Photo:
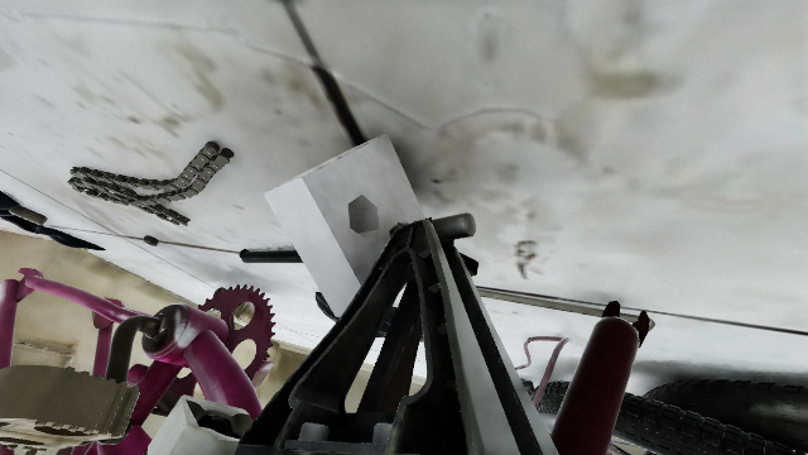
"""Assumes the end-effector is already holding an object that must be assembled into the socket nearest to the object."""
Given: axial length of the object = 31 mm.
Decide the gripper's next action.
Tilt the object's back end 6° toward the camera, pivoting on its leading end. Shift the object 10 mm up in the image and 8 mm toward the camera. Then guide it straight in.

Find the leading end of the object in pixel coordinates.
[396, 238]

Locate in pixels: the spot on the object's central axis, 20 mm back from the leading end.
[441, 229]

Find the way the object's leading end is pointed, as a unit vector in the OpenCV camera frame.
[-0.80, 0.17, 0.57]

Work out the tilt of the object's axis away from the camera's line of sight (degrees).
54

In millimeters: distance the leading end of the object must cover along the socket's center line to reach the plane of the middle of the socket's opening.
7 mm

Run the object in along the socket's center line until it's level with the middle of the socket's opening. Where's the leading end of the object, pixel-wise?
[383, 240]
